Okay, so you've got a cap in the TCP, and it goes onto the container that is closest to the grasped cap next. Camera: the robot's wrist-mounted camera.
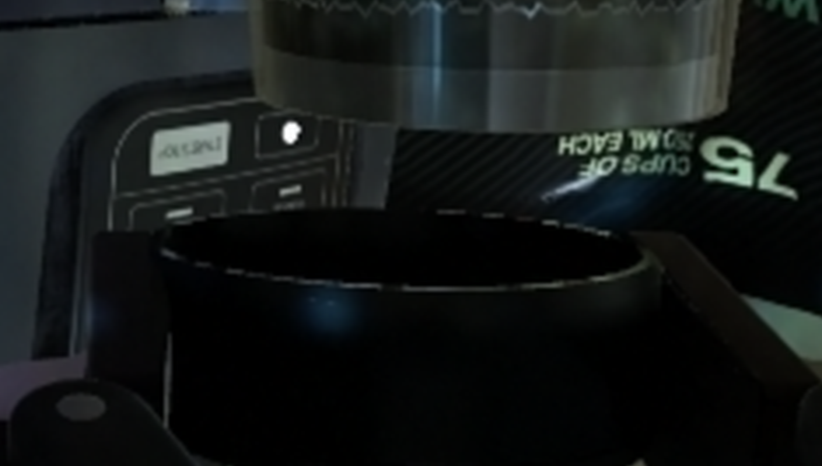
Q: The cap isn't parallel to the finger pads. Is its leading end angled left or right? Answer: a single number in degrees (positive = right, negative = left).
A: +0.3
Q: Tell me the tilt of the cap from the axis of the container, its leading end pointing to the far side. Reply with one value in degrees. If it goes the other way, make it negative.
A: +4.6
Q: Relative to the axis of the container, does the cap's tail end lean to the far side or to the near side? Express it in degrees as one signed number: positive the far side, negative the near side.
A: -4.6
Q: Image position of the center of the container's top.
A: (482, 95)
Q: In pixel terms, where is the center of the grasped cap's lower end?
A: (393, 241)
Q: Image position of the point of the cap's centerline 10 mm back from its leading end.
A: (392, 332)
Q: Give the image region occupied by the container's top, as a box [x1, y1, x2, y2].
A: [255, 67, 726, 132]
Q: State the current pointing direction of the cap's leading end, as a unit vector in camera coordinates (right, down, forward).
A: [0.01, -1.00, -0.04]
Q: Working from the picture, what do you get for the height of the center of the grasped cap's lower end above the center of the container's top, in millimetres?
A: 16.3 mm
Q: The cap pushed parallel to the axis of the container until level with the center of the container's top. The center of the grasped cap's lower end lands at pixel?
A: (395, 94)
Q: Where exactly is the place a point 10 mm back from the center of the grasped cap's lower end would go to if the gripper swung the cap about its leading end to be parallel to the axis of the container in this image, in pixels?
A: (392, 330)
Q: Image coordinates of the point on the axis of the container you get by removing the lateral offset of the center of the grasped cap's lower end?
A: (479, 244)
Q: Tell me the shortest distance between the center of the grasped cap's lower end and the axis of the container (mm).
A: 9.1 mm
